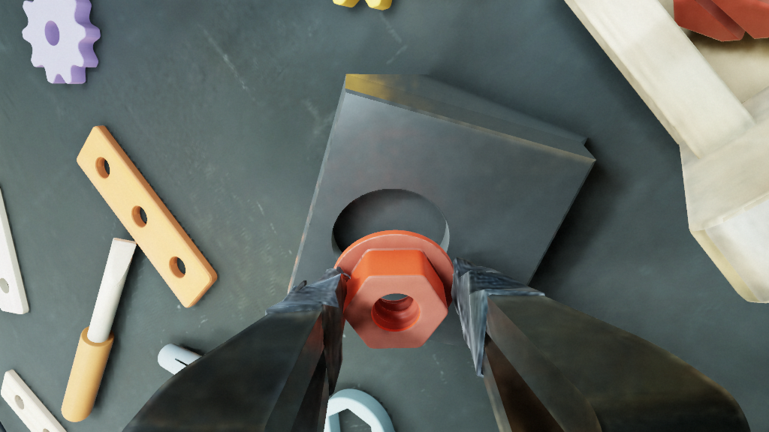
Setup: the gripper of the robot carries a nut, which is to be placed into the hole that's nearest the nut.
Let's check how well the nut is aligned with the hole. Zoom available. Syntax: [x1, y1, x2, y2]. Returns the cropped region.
[250, 90, 500, 340]
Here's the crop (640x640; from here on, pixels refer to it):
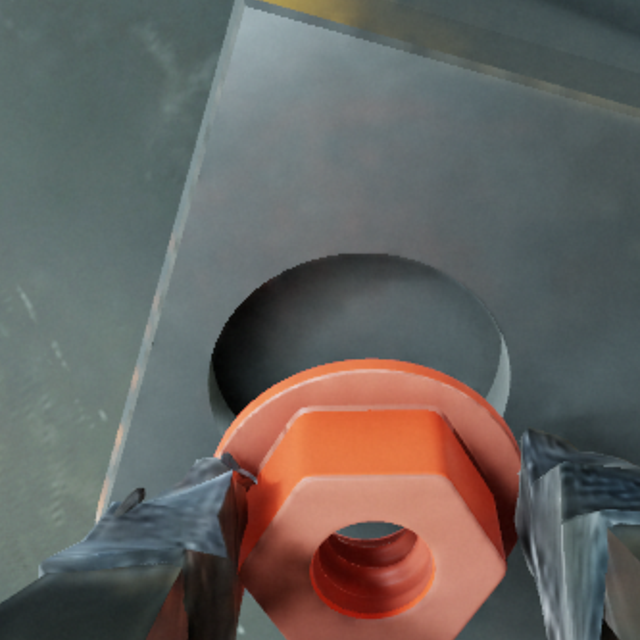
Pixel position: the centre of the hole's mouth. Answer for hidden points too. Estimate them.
[359, 386]
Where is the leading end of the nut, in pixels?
[366, 491]
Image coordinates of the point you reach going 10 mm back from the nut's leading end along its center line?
[371, 549]
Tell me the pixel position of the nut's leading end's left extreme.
[209, 503]
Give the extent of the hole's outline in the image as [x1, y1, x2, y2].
[208, 252, 509, 506]
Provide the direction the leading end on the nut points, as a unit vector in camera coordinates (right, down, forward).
[-0.03, -0.49, 0.87]
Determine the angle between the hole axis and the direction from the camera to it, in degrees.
33°
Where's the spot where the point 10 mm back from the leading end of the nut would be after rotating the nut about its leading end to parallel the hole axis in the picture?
[371, 551]
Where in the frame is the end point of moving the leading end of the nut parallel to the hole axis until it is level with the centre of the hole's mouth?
[357, 370]
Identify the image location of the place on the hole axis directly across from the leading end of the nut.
[369, 509]
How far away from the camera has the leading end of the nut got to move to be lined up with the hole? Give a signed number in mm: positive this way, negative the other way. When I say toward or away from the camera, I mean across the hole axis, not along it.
2.4
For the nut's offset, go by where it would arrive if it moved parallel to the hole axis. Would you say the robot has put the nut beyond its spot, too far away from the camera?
No
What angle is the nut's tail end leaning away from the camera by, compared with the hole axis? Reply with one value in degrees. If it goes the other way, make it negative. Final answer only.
-1
